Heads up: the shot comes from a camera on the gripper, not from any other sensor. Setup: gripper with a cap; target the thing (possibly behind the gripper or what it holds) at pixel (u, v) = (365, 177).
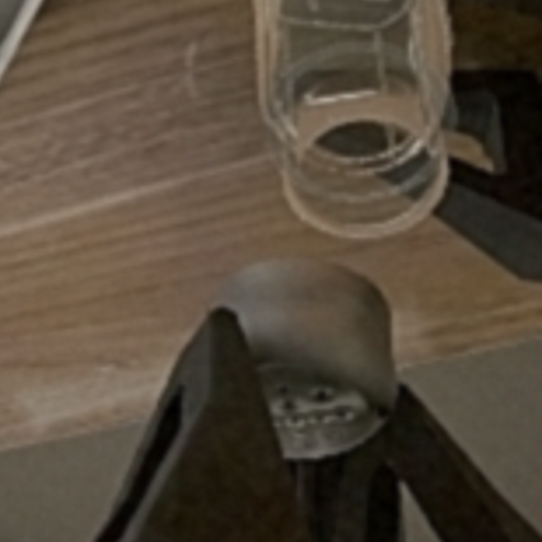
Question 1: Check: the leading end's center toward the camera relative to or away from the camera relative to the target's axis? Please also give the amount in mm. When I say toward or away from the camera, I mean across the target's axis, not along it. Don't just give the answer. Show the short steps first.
Leading end at (299, 321), target at (365, 177)
Gap along the axis ≈ 18.0 mm
Pushed straight on, it lands at (297, 253)
Its miss has a component of 72.3 px away from the camera
Scale that way ≈ 4.06 px/mm
Offset = 72.3 / 4.06 = 17.8 mm
Final answer: away, 17.8 mm
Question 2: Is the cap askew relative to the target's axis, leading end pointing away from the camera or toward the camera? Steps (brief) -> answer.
Leading end at (299, 321)
20 mm back along its center line: (295, 412)
If it were straight, that would be at (301, 409)
The difference has a component of 3.4 px away from the camera
At about 3.68 px/mm, that's 3.4 / 3.68 = 0.9 mm
Its tail end leans asin(0.9 / 20) = 3° that way, so its leading end points toward the camera
Final answer: toward
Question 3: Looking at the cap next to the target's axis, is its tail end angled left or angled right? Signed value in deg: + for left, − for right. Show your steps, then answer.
Leading end at (299, 321)
20 mm back along its center line: (295, 412)
If it were straight, that would be at (301, 409)
The difference has a component of 6.3 px left
At about 6.0 px/mm, that's 6.3 / 6.0 = 1.0 mm
Its tail end leans asin(1.0 / 20) = 3° that way, so its leading end points right
Final answer: +3
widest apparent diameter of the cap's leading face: 185 px
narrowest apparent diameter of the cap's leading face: 120 px
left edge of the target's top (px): (281, 182)
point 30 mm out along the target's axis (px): (378, 294)
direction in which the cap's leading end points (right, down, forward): [0.04, -0.79, 0.62]
